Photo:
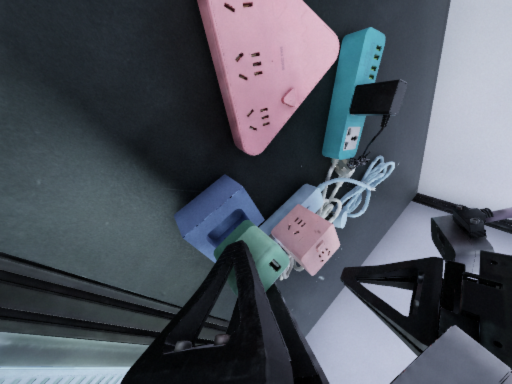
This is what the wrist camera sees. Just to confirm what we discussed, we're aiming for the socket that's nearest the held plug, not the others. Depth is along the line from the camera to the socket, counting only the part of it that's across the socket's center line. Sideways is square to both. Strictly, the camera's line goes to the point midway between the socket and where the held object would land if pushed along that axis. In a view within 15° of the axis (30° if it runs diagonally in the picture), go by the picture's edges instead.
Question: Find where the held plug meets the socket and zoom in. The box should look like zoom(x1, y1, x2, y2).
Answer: zoom(150, 170, 300, 320)
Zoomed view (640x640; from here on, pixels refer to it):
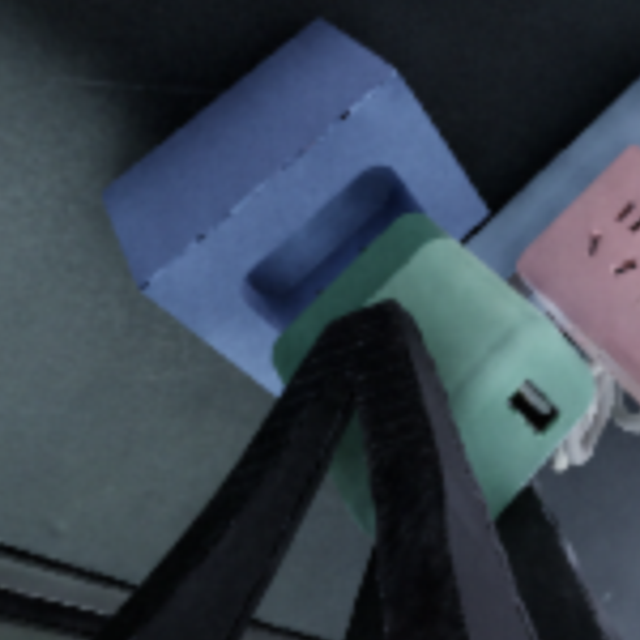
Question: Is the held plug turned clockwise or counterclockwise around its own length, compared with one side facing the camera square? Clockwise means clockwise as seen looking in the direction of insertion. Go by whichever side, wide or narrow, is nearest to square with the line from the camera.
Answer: Counterclockwise
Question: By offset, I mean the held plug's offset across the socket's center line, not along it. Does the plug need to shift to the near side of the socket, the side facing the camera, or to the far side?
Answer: far
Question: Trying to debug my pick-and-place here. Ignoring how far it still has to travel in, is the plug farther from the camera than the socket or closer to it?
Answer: Closer
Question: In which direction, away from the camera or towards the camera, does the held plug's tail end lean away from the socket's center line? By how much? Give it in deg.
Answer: Towards, 7 degrees
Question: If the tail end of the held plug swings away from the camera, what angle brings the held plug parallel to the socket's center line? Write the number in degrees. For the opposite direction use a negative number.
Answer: 7
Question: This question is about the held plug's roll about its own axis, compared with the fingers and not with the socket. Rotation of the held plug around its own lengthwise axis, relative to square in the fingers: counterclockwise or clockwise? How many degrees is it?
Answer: Counterclockwise, 1 degree
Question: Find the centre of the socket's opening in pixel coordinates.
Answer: (341, 255)
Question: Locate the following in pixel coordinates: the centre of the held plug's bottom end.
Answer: (345, 274)
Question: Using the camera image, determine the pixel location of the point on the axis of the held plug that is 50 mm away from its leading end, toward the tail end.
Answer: (458, 412)
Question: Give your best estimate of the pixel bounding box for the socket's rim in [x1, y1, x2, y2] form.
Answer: [228, 154, 437, 352]
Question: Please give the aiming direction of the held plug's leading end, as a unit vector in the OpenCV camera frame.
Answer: [-0.50, -0.26, 0.83]
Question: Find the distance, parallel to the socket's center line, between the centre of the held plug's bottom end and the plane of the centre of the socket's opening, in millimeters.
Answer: 14 mm
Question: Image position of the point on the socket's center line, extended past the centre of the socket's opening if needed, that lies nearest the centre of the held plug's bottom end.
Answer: (367, 288)
